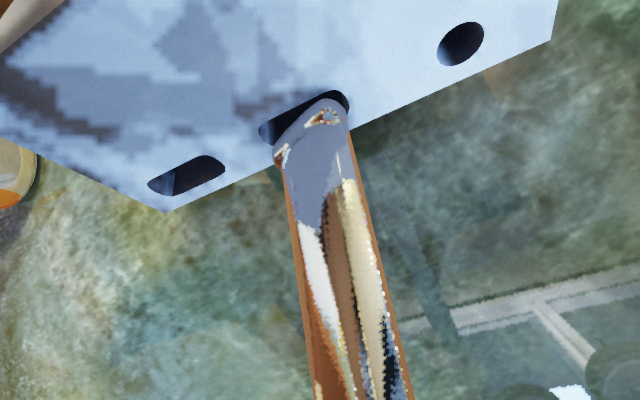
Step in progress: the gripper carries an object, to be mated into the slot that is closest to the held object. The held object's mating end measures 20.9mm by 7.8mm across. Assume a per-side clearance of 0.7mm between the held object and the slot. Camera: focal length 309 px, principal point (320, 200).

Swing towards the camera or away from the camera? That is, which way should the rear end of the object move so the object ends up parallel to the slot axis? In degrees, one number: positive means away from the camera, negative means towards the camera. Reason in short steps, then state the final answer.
Leading end at (305, 126)
30 mm back along its center line: (327, 244)
If it were straight, that would be at (327, 245)
The difference has a component of 1.0 px towards the camera
At about 2.23 px/mm, that's 1.0 / 2.23 = 0.4 mm
Its rear end leans asin(0.4 / 30) = 1° that way, so its leading end points away from the camera
So: 1
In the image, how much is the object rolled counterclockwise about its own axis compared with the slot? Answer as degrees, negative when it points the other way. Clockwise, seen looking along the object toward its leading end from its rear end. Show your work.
Across its leading end, its midline runs from (281, 149) to (332, 99)
Matched to the slot, that would run from (271, 142) to (341, 108)
So it's rolled about 22° counterclockwise
So: 22
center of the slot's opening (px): (303, 120)
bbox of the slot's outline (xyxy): [258, 89, 349, 147]
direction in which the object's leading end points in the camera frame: [-0.15, -0.83, 0.54]
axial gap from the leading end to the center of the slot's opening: 1.9 mm
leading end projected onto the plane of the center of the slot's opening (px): (304, 120)
